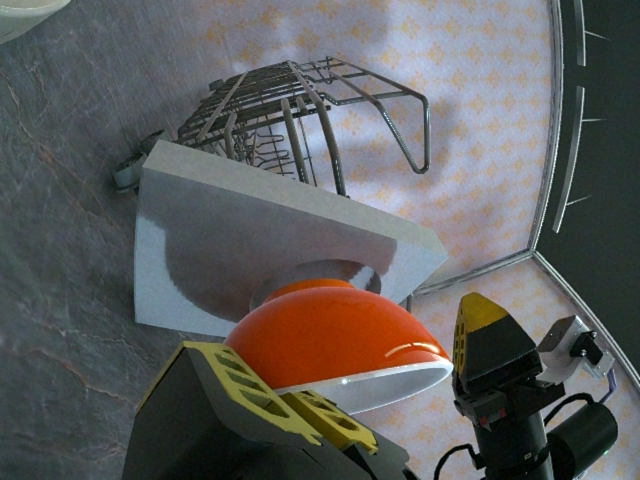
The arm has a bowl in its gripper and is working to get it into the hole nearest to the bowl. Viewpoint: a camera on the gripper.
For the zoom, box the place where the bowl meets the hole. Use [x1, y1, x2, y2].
[50, 90, 360, 400]
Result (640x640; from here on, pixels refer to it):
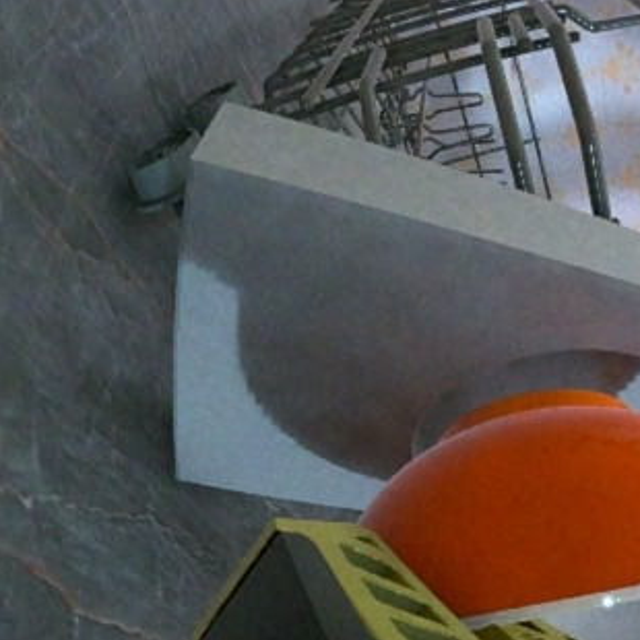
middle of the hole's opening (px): (551, 440)
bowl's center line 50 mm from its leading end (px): (572, 628)
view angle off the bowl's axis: 62.1 degrees
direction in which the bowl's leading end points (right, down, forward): [-0.17, -0.74, 0.65]
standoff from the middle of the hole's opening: 13 mm
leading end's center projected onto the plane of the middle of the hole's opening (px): (530, 404)
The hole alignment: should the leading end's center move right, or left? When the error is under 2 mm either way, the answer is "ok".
right
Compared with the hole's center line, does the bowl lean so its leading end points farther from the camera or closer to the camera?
closer
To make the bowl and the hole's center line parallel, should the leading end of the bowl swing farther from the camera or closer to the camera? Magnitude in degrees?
farther, 3.1 degrees
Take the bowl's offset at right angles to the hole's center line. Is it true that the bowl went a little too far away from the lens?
No
